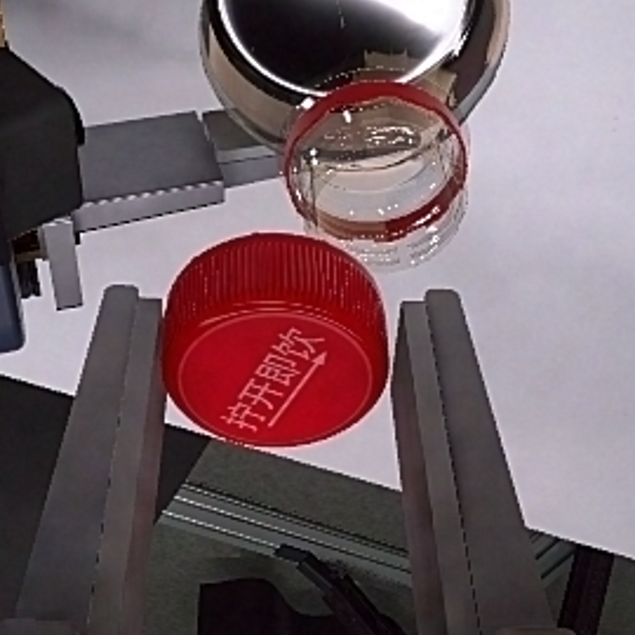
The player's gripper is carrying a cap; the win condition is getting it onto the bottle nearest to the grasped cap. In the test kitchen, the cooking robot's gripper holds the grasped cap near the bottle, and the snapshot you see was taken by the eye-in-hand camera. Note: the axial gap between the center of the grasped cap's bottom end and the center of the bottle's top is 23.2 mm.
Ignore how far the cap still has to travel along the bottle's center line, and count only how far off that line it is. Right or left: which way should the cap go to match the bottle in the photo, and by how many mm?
Right, 17.1 mm
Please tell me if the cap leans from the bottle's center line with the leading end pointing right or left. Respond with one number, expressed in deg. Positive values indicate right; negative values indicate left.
1
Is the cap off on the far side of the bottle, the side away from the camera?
No
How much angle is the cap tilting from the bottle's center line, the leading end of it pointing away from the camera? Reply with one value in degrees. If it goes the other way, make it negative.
-1
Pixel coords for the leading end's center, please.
x=274, y=312
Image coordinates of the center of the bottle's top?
x=383, y=215
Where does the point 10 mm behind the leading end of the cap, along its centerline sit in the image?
x=274, y=367
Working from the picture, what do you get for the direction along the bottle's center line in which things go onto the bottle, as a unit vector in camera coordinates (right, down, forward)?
[-0.01, -0.61, 0.79]
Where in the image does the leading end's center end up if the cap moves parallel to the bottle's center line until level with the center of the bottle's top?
x=271, y=208
